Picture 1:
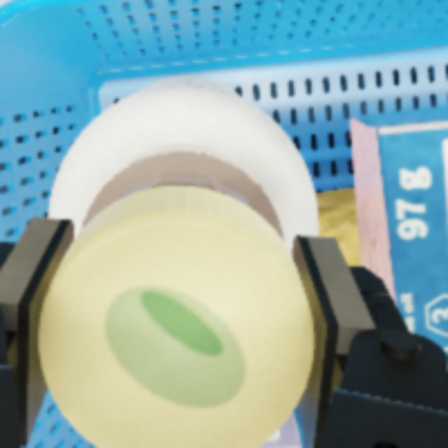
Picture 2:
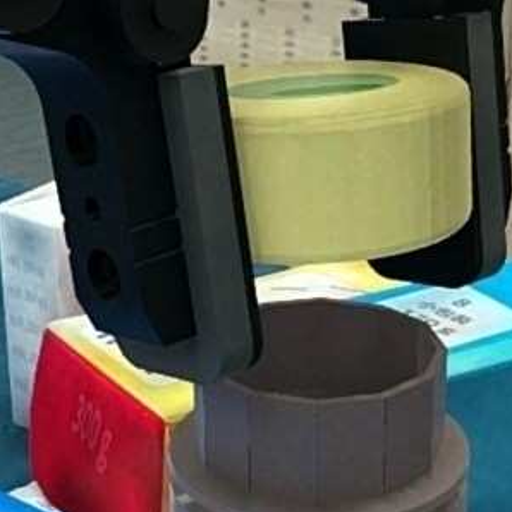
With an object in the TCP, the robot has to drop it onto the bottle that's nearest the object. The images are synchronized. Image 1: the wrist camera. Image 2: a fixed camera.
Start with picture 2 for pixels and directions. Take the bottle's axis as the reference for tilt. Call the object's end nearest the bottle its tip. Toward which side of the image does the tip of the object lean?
Right

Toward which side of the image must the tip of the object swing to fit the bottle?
Left

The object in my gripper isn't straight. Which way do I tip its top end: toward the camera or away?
Toward the camera.

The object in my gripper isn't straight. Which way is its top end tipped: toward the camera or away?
Away from the camera.
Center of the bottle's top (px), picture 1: (181, 273)
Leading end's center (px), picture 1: (178, 303)
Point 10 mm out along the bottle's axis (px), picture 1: (180, 287)
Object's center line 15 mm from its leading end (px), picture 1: (176, 339)
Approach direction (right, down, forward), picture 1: [0.01, -0.08, 1.00]
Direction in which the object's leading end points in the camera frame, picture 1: [0.02, -0.17, 0.99]
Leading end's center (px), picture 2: (317, 221)
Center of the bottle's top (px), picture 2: (318, 346)
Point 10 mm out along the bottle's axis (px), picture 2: (319, 278)
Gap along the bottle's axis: 17.8 mm
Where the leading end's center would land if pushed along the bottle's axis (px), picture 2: (316, 344)
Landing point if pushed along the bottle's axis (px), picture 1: (180, 276)
